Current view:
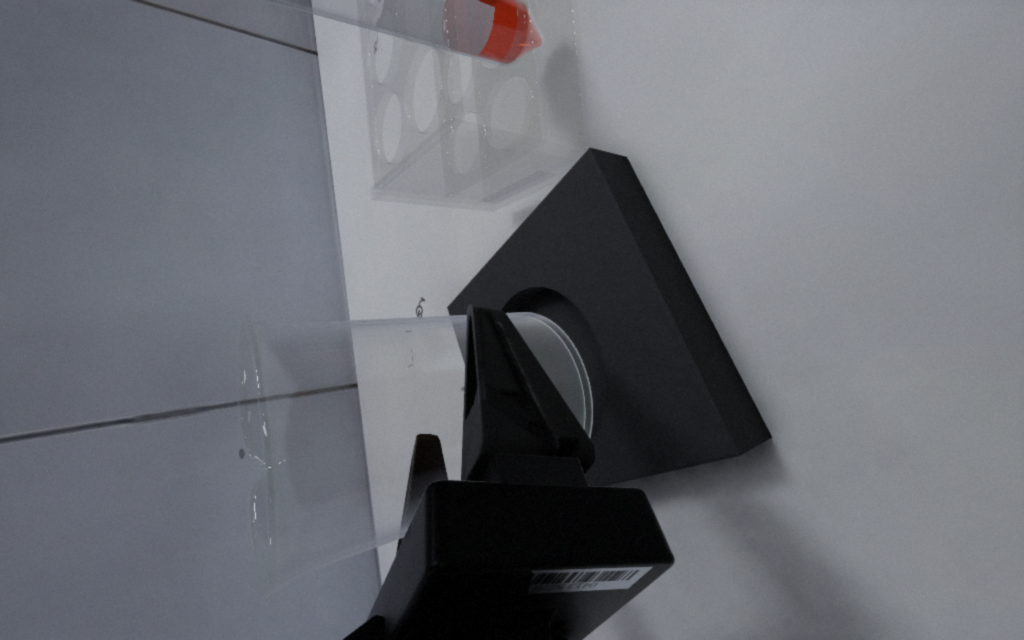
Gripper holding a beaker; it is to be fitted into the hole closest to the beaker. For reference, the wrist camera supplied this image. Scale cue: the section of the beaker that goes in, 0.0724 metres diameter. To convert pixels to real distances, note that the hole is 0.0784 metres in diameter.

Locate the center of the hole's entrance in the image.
[539, 372]

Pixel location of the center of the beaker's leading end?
[535, 394]

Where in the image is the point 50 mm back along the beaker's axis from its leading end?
[430, 415]

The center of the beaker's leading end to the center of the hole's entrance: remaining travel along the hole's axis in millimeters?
8.2 mm

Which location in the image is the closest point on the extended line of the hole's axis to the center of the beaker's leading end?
[525, 374]

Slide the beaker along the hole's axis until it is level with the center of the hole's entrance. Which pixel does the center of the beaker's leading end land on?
[549, 390]

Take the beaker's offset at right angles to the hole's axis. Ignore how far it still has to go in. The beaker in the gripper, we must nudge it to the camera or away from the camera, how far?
Away from the camera, 4.1 mm.

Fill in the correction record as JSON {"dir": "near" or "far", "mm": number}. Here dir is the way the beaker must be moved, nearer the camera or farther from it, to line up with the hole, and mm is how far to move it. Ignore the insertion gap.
{"dir": "far", "mm": 4.1}

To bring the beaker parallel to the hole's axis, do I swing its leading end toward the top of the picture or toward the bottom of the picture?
up

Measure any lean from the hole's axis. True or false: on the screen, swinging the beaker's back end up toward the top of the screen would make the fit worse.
True

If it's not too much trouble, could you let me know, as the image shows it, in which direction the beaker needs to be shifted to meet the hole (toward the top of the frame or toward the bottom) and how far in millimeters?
Toward the top of the frame, 9.2 mm

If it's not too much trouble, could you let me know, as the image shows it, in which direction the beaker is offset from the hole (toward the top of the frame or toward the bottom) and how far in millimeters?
Toward the bottom of the frame, 9.2 mm

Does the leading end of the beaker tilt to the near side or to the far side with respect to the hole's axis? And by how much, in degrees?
near side, 1°
